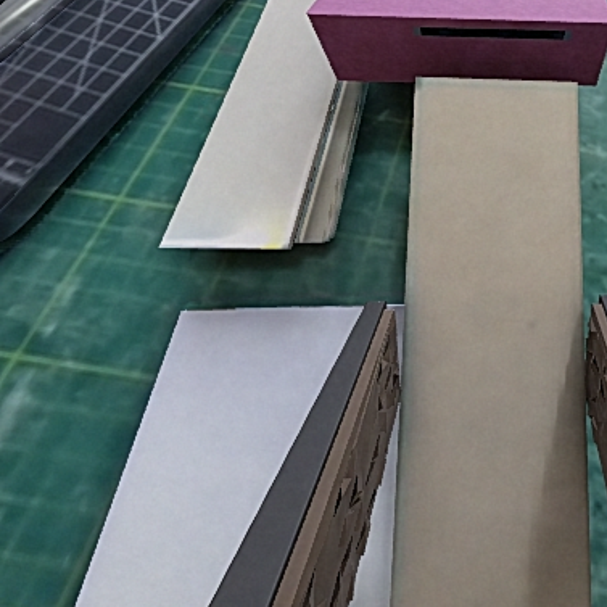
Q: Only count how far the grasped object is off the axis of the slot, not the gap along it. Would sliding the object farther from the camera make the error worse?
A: Yes
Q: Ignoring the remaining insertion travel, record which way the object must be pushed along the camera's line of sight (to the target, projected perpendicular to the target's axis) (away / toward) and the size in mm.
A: Toward, 1.7 mm
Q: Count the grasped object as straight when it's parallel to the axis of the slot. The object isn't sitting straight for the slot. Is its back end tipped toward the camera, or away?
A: Away
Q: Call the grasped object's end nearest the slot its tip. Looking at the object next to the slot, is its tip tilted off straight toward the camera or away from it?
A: Its tip is tilted off toward the camera.
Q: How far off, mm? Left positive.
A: -1.6 mm
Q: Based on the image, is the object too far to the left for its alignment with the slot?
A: No
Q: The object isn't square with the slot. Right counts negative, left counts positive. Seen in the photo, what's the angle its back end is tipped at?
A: -1.7°
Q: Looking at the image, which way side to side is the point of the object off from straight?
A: Left
